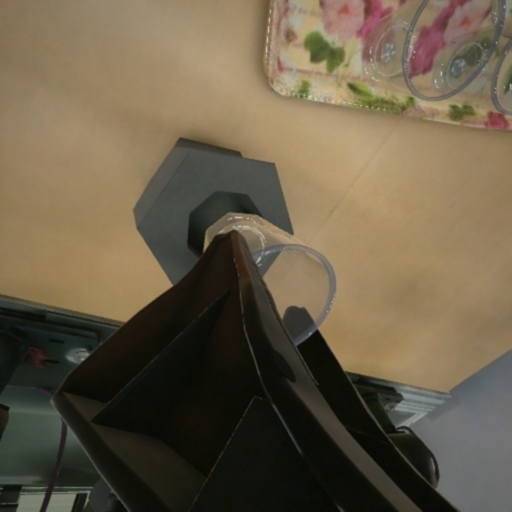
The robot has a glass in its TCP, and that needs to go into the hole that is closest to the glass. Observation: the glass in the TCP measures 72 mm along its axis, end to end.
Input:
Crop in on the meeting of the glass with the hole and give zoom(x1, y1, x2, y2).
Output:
zoom(90, 110, 320, 340)
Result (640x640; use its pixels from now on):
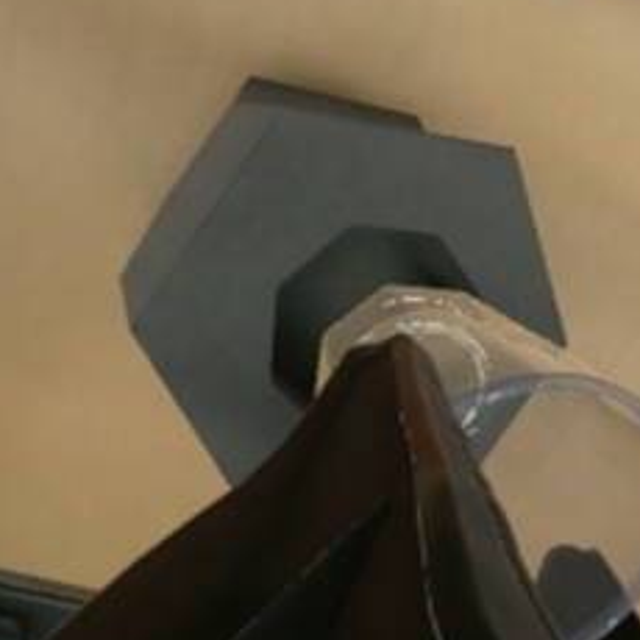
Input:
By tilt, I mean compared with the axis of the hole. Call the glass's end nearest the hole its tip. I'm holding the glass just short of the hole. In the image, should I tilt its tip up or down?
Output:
Down
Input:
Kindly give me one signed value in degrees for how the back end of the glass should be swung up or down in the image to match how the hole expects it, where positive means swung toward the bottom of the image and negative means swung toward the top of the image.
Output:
-4°
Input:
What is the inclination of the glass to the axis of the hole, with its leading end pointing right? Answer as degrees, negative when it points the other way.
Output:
7
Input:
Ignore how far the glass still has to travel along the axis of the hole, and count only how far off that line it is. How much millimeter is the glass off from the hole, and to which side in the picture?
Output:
4.0 mm to the right
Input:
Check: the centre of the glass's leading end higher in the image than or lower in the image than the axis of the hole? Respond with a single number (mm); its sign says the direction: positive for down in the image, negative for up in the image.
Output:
7.5
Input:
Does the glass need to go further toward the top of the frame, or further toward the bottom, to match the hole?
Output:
Further toward the top
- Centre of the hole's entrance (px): (382, 338)
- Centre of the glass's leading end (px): (408, 373)
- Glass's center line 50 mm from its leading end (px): (477, 479)
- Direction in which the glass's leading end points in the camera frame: [-0.33, -0.45, 0.83]
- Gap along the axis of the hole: 7.2 mm
